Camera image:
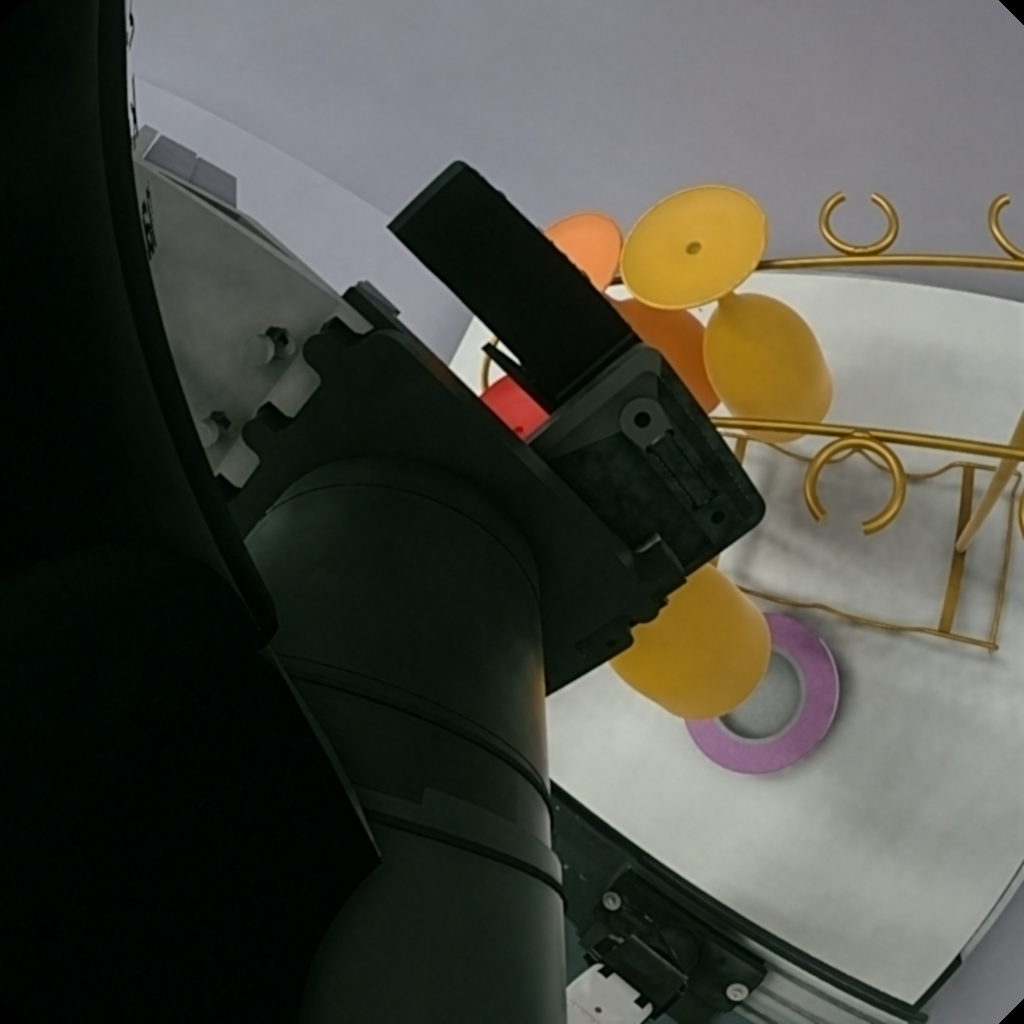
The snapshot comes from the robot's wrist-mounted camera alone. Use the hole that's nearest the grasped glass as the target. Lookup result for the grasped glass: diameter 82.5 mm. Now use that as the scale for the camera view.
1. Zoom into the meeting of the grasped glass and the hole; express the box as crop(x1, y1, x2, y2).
crop(560, 500, 840, 780)
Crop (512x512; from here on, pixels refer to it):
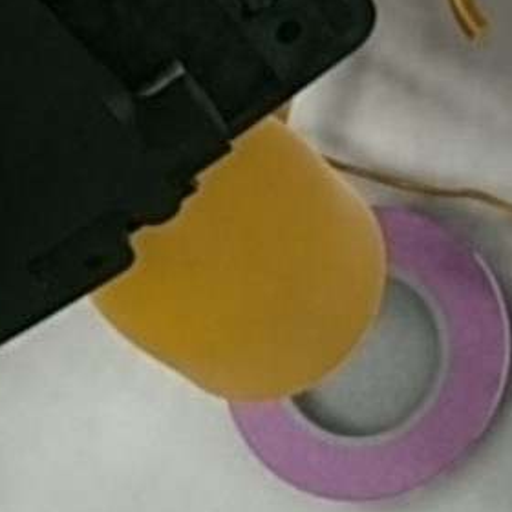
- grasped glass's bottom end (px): (267, 281)
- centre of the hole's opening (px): (358, 354)
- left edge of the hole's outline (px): (280, 364)
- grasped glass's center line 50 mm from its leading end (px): (199, 225)
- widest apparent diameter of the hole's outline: 169 px
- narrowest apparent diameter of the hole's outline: 156 px
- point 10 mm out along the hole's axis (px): (353, 354)
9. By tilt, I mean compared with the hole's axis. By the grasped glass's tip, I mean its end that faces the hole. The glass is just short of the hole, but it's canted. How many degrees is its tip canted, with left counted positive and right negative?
-4°
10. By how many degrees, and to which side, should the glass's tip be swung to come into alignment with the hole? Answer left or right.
4 degrees, left
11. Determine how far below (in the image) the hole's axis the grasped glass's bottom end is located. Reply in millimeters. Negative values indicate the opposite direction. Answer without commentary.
-26.6
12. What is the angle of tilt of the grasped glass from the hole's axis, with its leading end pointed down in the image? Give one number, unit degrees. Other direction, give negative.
16
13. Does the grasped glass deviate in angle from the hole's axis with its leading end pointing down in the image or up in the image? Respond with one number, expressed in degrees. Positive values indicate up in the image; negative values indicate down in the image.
-16
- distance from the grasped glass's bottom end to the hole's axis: 28.5 mm
